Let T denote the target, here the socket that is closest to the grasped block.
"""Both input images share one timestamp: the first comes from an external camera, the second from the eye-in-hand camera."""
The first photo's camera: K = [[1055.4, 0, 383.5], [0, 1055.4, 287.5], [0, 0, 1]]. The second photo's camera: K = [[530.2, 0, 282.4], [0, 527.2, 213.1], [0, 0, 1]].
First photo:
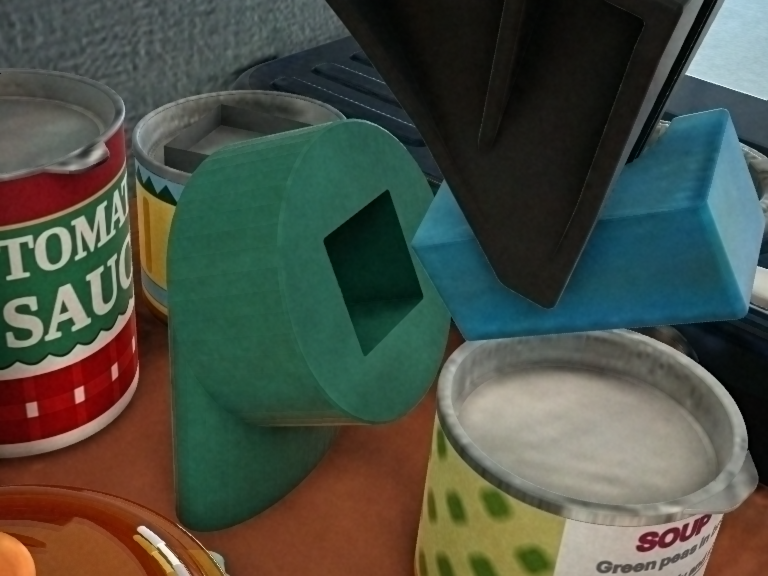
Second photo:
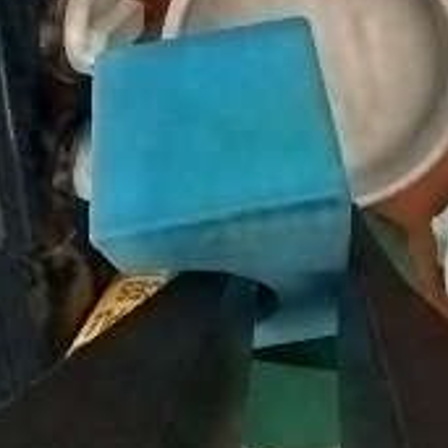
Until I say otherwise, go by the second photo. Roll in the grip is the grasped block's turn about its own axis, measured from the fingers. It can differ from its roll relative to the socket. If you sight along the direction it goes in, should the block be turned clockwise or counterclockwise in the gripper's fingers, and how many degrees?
Clockwise, 11 degrees
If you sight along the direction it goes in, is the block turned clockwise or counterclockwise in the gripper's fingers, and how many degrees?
Counterclockwise, 11 degrees
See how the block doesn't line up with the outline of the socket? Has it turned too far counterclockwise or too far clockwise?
counterclockwise
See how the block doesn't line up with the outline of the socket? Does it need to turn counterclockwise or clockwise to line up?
clockwise
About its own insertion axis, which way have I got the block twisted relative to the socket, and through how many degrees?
Counterclockwise, through 17 degrees.
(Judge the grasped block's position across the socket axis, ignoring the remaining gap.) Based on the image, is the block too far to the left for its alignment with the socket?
Yes
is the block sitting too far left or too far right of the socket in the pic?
too far left
